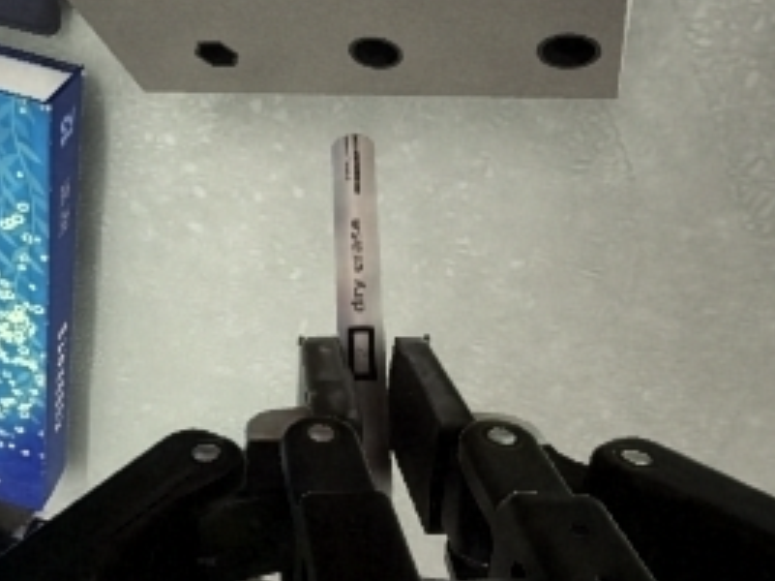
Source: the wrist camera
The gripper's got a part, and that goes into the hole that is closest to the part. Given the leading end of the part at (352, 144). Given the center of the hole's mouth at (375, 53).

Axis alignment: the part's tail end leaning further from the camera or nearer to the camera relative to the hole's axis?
Nearer
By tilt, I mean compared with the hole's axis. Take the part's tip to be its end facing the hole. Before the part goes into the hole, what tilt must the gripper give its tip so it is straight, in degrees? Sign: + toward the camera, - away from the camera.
+6°
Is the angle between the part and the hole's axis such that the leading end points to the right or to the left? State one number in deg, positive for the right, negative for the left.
-13
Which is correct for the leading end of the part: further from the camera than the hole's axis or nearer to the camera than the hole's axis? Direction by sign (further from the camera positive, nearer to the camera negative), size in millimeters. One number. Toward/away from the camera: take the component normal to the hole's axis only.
1.8
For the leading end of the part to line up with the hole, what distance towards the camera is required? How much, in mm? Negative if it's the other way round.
1.8
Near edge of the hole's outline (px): (378, 40)
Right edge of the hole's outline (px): (397, 57)
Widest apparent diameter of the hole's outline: 45 px
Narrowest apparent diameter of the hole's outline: 26 px
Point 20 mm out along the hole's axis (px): (358, 125)
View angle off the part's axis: 58°
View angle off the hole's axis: 57°
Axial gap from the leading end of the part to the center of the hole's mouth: 24.0 mm
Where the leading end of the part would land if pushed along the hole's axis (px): (373, 57)
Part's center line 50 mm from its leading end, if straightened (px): (305, 344)
